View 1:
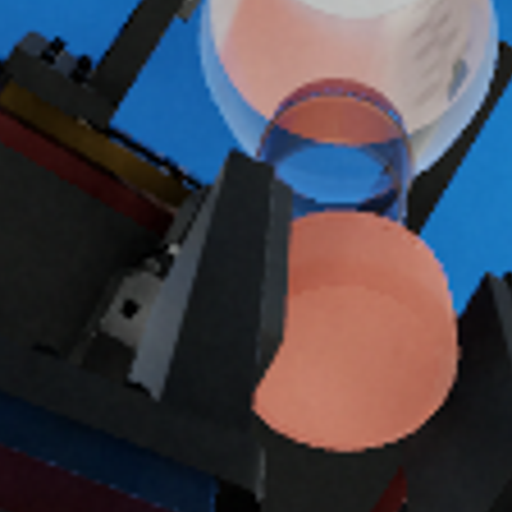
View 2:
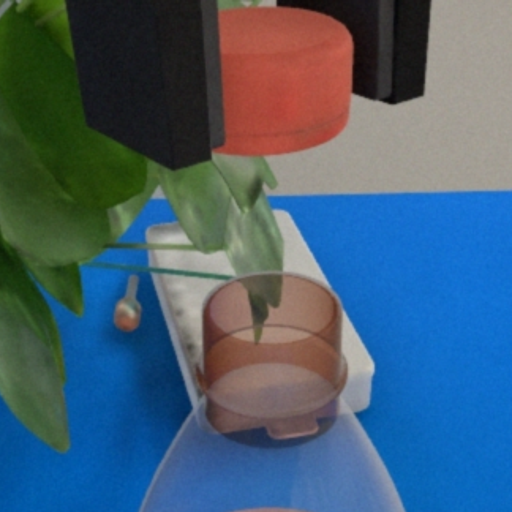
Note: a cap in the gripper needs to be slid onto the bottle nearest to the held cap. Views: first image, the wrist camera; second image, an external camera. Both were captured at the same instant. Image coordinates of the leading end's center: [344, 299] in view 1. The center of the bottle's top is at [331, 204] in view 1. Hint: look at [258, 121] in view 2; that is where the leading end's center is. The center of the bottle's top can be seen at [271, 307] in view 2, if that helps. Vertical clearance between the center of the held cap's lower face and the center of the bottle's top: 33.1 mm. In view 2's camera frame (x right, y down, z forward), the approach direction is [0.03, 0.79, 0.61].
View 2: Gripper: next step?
Swing the cap's back end 2.3° closer to the camera, pivoting on its leading end. Move the cap 3 mm right and 5 mm closer to the camera. Then push it straight on.
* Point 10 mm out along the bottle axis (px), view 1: [328, 237]
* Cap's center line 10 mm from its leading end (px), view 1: [343, 343]
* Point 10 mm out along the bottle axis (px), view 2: [272, 259]
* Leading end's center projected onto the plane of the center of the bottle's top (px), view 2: [258, 291]
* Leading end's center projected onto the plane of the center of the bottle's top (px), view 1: [351, 180]
